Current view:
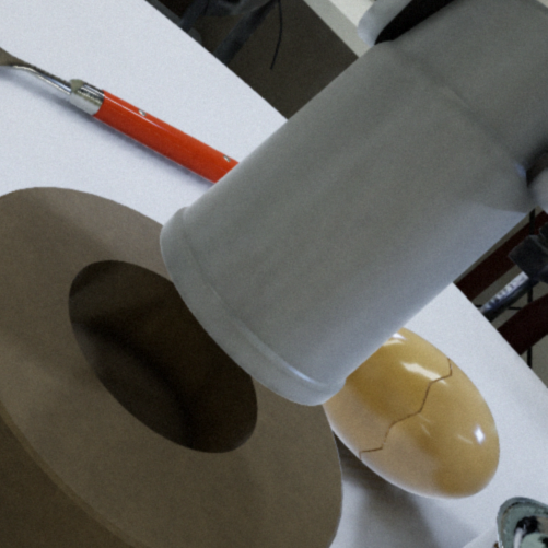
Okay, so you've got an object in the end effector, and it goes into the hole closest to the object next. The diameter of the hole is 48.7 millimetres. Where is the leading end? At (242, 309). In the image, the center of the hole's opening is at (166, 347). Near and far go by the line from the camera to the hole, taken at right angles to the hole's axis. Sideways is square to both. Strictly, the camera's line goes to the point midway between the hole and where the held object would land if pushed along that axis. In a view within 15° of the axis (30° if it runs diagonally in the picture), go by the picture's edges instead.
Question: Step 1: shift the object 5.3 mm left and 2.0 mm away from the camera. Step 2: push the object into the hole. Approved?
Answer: Not yet. Tilt the object's back end 3° left and 7° toward the camera, pivoting on its leading end. Then make that move, and push it straight in.
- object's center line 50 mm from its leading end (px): (448, 126)
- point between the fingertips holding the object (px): (454, 123)
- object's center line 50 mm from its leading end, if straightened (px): (436, 117)
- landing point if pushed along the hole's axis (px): (181, 370)
